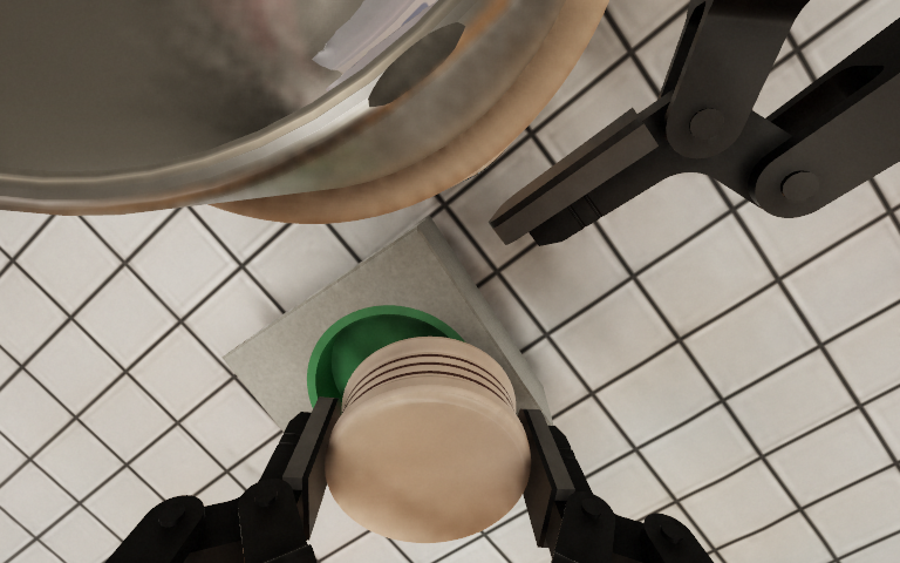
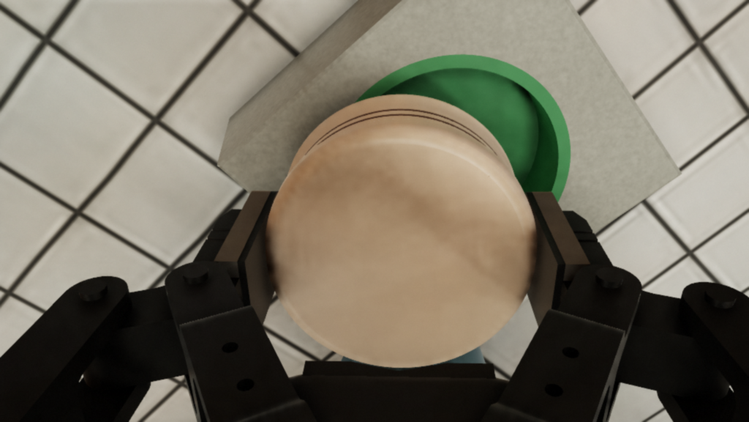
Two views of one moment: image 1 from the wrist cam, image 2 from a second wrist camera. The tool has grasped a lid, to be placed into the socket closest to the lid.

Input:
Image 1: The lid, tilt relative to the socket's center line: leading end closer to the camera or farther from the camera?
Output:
Closer
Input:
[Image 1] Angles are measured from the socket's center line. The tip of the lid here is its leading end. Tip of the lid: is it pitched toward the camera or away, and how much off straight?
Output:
Toward, 6°
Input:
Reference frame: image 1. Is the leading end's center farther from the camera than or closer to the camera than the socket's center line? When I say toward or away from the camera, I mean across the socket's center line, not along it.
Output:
Closer
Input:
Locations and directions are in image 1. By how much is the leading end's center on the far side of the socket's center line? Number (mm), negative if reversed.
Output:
-5.1
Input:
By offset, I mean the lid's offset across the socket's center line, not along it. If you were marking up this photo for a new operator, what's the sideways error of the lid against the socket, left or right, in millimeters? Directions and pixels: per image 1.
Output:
Right, 15.6 mm
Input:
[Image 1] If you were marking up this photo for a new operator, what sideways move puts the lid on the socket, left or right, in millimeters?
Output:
Left, 15.6 mm
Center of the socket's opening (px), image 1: [394, 390]
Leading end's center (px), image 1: [429, 410]
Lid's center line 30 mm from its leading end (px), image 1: [428, 476]
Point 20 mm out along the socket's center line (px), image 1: [382, 419]
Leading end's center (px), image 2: [400, 208]
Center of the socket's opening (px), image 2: [448, 176]
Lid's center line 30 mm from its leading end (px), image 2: [399, 260]
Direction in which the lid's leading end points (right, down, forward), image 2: [0.04, -0.41, 0.91]
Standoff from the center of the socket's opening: 13.1 mm
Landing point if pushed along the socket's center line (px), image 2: [394, 185]
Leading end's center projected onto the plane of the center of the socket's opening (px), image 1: [433, 391]
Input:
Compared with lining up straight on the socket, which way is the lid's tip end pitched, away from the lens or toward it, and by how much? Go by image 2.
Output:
Away from the lens, 9°
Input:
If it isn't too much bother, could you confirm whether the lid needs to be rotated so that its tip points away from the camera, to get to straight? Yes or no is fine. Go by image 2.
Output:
No
